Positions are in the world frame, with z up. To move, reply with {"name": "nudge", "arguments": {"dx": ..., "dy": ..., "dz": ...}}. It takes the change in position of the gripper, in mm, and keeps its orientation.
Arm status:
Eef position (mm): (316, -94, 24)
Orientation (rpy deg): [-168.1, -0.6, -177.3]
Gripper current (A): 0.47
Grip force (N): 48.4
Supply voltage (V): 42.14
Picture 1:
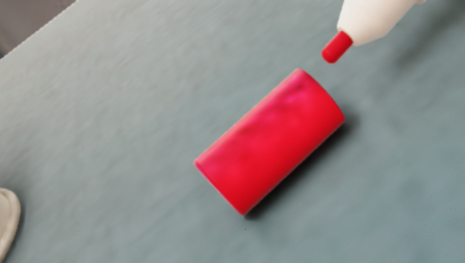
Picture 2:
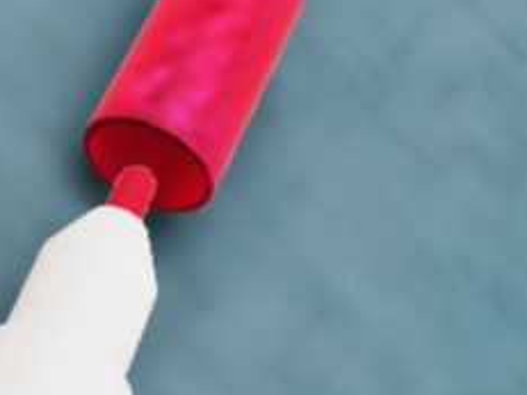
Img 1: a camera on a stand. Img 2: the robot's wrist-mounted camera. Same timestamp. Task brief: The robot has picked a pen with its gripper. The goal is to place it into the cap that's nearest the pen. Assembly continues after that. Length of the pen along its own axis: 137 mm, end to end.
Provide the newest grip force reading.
48.4 N
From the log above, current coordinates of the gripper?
(316, -94, 24)
